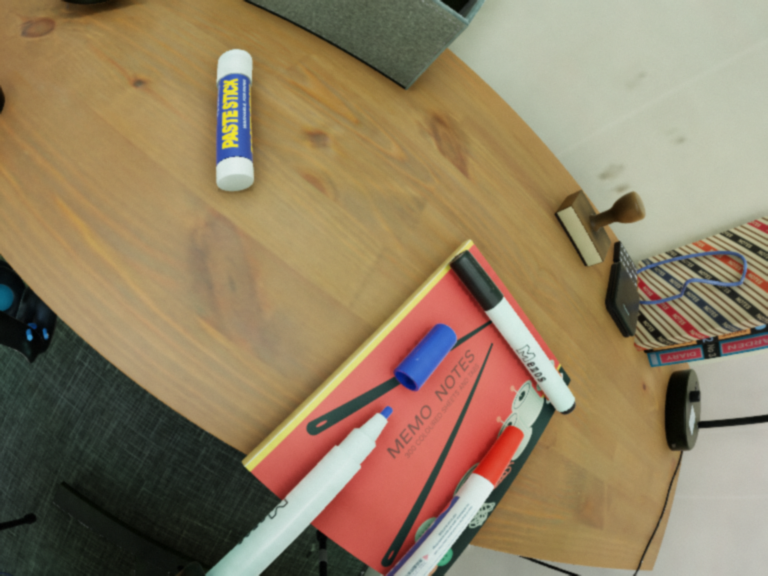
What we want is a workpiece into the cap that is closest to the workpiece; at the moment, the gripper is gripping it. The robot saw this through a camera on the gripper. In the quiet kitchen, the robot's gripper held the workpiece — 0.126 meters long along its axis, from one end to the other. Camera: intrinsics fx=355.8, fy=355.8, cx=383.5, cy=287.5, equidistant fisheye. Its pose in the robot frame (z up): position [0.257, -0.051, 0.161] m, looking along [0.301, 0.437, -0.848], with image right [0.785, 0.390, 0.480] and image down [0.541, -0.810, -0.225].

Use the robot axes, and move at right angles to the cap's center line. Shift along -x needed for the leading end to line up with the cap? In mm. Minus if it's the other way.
+1.9
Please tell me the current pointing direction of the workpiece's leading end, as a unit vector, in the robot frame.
[0.32, 0.95, 0.00]
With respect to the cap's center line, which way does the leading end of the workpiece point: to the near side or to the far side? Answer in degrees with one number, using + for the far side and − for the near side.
0
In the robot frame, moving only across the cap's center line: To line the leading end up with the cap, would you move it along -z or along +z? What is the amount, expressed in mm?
2.9 mm -z
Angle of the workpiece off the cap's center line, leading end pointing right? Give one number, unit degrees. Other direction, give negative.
-1
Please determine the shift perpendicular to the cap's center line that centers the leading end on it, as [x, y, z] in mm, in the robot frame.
[-1.9, 0.7, -2.9]
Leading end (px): (390, 407)
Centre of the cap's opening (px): (405, 380)
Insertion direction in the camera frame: [0.63, -0.59, 0.50]
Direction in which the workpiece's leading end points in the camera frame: [0.62, -0.59, 0.51]
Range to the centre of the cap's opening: 16.8 cm
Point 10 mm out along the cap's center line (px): (392, 395)
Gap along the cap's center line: 15.5 mm
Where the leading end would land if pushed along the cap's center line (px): (411, 383)
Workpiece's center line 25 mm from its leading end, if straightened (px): (353, 448)
